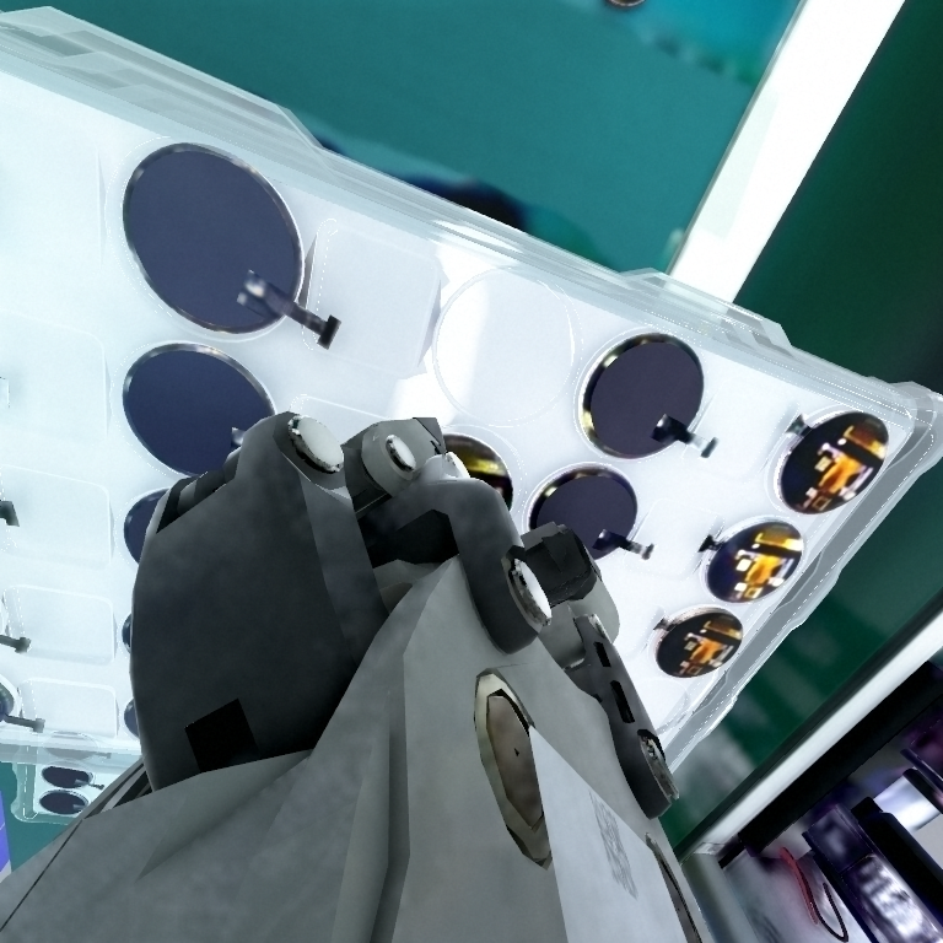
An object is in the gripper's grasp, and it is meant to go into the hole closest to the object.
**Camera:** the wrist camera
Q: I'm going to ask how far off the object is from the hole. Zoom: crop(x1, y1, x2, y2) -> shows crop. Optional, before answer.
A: crop(300, 340, 540, 580)
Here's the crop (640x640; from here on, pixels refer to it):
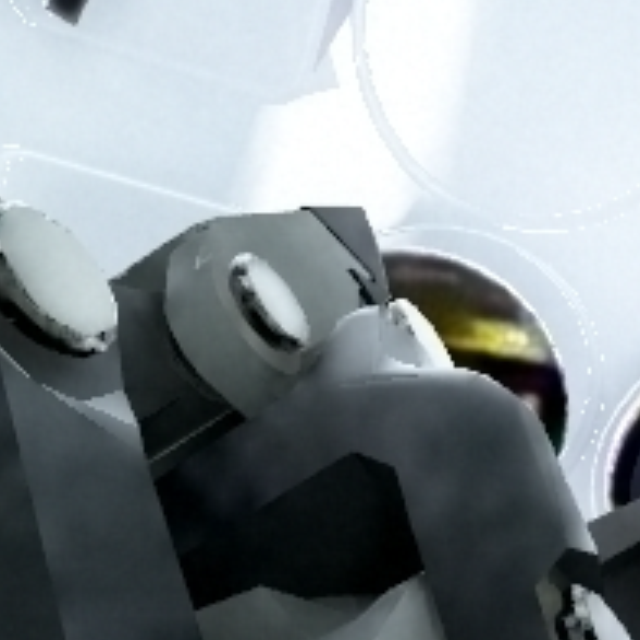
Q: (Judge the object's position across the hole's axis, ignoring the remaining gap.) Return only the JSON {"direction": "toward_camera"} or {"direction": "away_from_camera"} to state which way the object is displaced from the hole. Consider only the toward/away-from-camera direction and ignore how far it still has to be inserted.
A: {"direction": "toward_camera"}
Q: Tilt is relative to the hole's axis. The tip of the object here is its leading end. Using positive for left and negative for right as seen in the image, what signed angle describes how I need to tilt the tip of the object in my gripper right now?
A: 5°
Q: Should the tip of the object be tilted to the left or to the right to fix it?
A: The tip should be tilted to the left.
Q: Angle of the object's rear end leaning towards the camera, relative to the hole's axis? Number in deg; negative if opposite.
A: 2
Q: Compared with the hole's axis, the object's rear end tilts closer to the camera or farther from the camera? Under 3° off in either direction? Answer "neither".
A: neither
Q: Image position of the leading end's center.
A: [397, 408]
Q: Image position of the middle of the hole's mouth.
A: [430, 396]
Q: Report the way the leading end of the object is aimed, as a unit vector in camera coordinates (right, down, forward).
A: [-0.01, -0.37, 0.93]
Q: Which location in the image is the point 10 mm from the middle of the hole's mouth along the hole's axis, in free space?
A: [435, 428]
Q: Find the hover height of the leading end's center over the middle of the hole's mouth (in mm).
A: 5.7
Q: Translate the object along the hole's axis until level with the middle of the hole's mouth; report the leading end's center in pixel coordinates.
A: [396, 390]
